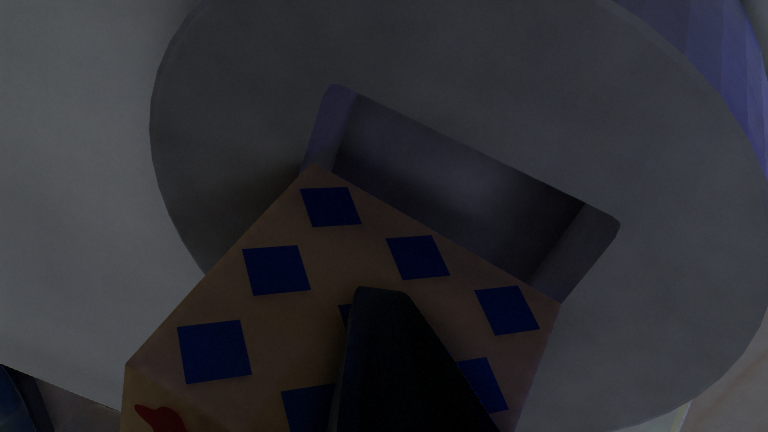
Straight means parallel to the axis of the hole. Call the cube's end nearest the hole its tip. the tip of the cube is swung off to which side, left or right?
right
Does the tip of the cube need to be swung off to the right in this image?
No.
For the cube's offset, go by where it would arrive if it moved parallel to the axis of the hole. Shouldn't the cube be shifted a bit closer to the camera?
Yes
